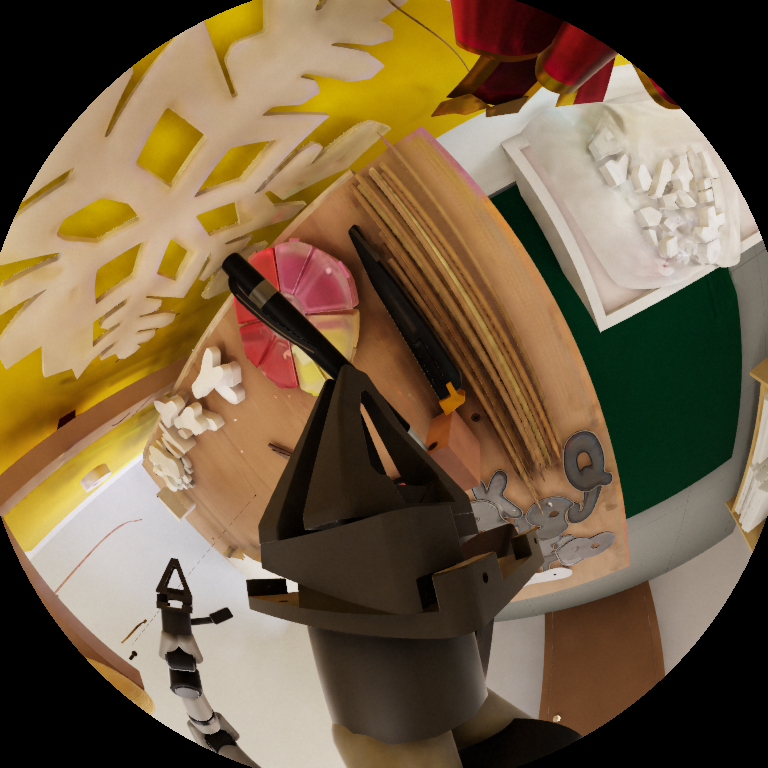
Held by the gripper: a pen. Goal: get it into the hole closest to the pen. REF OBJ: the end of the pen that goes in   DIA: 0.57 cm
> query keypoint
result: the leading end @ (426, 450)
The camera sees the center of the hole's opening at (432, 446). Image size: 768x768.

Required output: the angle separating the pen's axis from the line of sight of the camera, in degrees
55°

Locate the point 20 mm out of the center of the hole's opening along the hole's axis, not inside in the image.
(412, 422)

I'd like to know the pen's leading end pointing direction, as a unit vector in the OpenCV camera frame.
[0.67, 0.66, 0.33]

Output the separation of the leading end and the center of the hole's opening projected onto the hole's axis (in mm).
1.6 mm

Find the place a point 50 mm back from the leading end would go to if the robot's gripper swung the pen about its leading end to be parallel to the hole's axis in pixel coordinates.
(370, 385)

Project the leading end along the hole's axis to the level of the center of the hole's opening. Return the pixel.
(428, 452)

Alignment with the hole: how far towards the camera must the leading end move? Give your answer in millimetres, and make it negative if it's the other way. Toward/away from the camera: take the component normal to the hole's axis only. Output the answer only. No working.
-2.6

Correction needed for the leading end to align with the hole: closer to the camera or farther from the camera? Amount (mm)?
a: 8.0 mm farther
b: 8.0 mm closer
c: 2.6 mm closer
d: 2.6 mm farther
d

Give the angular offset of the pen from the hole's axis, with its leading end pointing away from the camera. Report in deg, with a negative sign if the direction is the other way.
+11

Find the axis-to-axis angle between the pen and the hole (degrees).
12°
